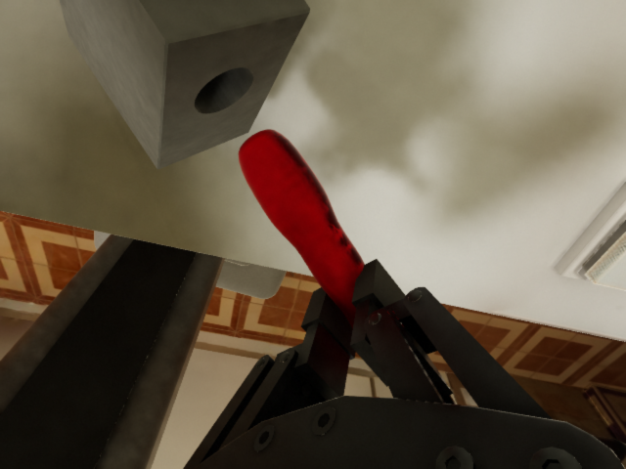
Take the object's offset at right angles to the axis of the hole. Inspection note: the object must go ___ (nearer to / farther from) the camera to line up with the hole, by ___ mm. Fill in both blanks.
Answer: Nearer to, 2.7 mm
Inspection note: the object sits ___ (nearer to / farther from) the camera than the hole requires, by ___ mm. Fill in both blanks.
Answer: Farther from, 2.7 mm
